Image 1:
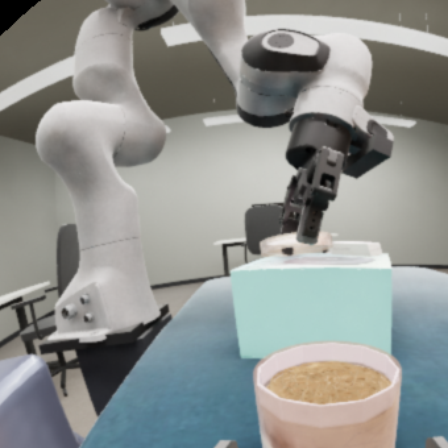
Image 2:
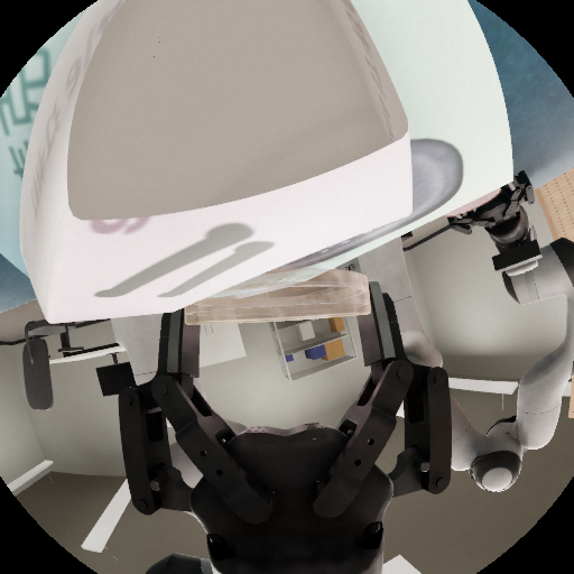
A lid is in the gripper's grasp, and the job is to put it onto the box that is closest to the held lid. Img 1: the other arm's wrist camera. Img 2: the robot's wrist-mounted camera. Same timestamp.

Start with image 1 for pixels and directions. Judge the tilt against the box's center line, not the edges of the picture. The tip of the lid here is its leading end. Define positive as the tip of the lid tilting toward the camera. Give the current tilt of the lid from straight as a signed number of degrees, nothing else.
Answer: 11
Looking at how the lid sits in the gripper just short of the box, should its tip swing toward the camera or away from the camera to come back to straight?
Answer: Its tip should swing 11° away from the camera.
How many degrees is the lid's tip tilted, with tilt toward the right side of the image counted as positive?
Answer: 4°
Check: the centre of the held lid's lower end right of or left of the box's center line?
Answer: left
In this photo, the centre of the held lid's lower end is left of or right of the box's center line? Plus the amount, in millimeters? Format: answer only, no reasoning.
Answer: left, 28 mm
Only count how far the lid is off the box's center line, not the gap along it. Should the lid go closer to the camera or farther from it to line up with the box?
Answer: Farther
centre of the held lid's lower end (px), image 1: (297, 251)
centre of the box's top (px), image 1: (321, 257)
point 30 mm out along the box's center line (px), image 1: (320, 233)
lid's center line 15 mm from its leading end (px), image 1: (295, 238)
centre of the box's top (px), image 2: (269, 247)
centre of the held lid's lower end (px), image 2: (276, 288)
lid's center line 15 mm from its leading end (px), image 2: (278, 321)
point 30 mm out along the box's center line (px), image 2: (292, 331)
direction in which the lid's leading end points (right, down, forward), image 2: [-0.06, -0.99, 0.14]
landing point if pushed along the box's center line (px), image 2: (270, 267)
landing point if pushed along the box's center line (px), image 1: (297, 259)
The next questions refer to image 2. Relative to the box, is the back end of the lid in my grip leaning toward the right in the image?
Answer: No
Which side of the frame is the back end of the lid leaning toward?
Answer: Left
